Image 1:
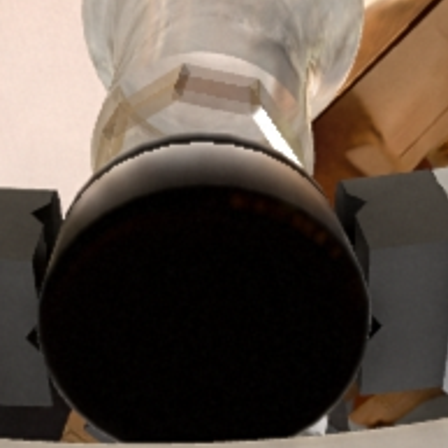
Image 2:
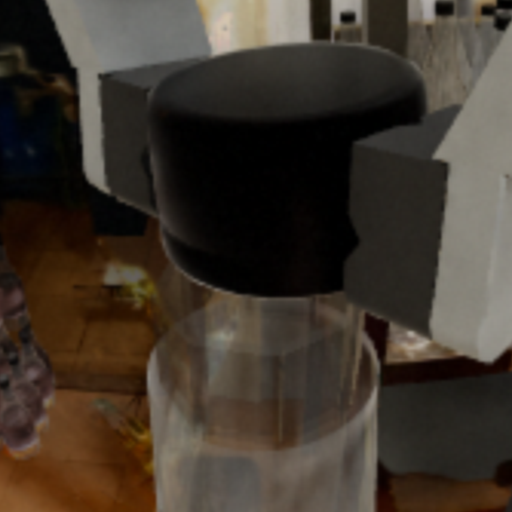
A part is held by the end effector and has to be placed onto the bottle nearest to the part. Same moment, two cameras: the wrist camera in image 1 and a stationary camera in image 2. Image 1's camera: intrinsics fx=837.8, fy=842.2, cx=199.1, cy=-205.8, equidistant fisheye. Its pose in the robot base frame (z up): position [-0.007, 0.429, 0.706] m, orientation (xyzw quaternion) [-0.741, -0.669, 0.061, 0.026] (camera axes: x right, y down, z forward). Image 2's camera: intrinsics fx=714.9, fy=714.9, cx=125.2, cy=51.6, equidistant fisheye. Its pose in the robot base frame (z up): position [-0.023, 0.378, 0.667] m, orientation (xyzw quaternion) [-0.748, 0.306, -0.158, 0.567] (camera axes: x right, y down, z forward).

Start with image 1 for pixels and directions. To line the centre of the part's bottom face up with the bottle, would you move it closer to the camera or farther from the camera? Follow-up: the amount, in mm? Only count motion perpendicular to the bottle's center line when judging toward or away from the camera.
6 mm closer
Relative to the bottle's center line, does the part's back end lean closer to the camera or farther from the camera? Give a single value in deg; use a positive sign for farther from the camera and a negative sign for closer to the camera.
+0.1
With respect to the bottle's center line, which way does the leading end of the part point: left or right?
left
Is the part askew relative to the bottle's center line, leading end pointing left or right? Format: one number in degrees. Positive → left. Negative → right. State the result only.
+4.5
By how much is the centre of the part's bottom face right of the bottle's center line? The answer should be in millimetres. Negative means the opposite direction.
+2
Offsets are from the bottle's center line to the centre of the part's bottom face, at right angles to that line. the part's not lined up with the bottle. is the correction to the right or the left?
to the left
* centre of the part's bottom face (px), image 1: (200, 260)
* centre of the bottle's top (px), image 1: (195, 193)
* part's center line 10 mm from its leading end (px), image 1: (203, 304)
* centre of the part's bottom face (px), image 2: (294, 224)
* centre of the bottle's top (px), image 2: (260, 283)
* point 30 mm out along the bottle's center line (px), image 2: (249, 18)
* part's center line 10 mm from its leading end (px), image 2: (289, 143)
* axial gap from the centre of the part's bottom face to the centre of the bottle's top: 4 mm
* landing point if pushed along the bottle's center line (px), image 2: (294, 257)
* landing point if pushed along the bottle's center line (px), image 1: (202, 244)
